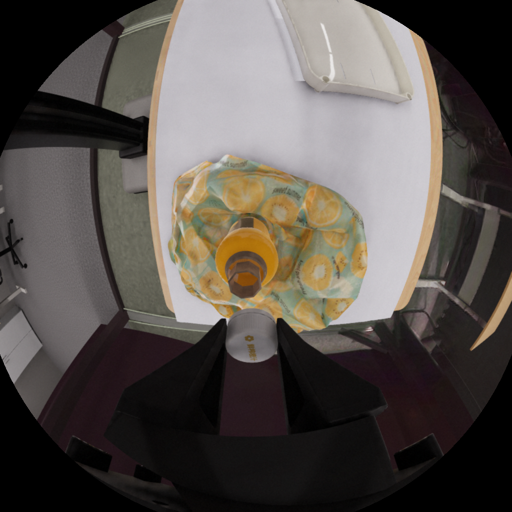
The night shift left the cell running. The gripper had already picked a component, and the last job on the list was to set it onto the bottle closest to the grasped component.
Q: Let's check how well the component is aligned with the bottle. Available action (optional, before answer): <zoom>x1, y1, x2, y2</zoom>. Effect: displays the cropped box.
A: <zoom>190, 230, 320, 360</zoom>
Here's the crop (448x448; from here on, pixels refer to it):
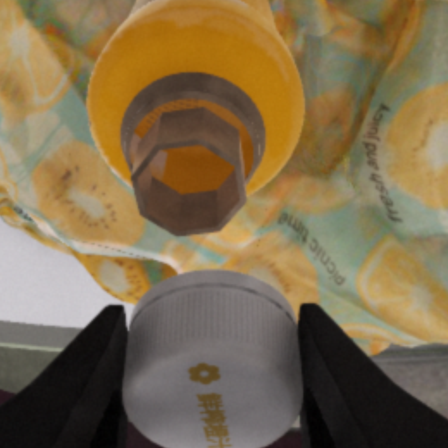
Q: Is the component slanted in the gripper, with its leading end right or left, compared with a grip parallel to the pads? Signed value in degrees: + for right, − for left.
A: 1
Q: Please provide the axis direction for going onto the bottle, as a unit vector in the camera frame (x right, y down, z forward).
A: [-0.01, -0.39, 0.92]
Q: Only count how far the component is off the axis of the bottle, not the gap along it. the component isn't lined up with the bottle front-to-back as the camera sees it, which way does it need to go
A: forward, toward the camera
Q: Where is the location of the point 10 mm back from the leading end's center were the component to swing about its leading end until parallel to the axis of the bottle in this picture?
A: (213, 370)
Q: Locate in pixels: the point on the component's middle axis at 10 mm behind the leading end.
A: (212, 370)
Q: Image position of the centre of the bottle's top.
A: (188, 189)
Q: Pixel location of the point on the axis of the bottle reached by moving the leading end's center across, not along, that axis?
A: (181, 284)
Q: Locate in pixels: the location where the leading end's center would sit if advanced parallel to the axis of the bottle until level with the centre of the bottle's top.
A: (214, 233)
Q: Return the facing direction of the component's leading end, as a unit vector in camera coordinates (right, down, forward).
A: [-0.01, -0.40, 0.92]
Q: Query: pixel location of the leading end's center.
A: (213, 331)
